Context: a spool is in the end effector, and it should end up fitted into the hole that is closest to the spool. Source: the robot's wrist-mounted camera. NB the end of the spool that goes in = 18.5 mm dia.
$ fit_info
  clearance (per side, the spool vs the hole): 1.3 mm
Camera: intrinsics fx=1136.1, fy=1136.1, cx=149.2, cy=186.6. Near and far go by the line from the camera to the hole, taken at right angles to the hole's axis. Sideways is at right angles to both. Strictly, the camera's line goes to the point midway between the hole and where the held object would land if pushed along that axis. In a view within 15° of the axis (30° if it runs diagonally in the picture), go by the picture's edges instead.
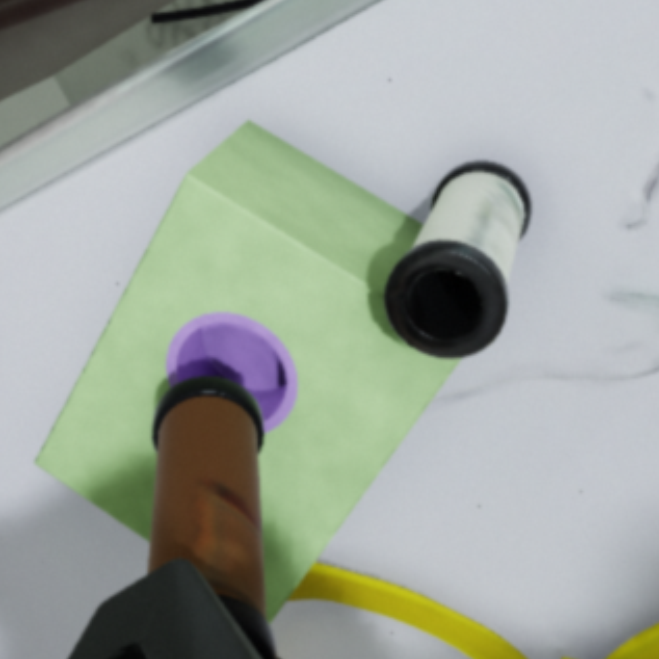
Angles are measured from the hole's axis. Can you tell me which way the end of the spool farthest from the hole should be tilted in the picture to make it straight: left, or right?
Left
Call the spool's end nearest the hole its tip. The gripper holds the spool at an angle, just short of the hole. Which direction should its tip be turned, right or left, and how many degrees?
Right, 18.4 degrees
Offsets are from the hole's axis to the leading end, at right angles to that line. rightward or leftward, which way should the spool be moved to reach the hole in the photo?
leftward
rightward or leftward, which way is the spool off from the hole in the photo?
rightward
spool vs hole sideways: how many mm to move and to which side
1.1 mm, left
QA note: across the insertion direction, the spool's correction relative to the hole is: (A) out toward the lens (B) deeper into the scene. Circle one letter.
B
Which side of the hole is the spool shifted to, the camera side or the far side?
The camera side, 1.9 mm.
